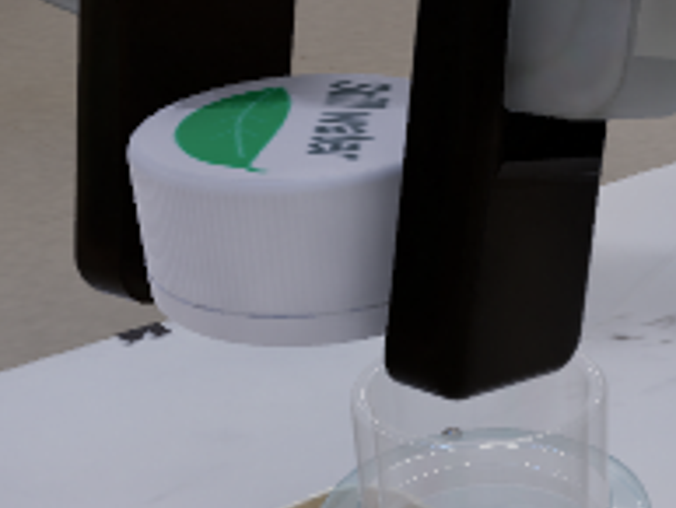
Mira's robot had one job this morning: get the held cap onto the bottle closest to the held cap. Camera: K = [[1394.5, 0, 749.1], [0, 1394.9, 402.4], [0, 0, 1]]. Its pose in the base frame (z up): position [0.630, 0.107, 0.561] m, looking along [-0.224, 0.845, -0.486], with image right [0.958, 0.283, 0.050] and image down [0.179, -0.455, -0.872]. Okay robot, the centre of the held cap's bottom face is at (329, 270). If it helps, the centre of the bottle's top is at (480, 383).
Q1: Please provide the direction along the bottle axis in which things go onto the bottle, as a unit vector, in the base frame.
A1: [0.00, 0.00, -1.00]
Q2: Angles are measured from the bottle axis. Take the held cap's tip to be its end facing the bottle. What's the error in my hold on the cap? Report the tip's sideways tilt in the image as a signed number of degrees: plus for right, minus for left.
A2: 2°
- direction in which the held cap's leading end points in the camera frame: [-0.01, 0.86, 0.51]
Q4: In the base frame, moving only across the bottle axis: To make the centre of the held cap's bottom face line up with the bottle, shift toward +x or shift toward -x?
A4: +x
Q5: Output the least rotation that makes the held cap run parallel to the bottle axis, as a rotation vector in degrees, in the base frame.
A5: [-2, 2, 0]
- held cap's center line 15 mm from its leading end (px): (306, 125)
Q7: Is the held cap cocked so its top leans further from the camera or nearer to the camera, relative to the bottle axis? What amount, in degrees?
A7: nearer, 1 degree
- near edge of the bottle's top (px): (491, 449)
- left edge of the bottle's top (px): (348, 393)
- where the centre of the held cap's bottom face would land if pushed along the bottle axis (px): (338, 356)
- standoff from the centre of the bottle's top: 9.6 mm
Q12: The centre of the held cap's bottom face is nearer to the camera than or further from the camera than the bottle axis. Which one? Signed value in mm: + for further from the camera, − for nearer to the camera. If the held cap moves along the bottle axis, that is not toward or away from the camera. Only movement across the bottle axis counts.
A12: 8.0
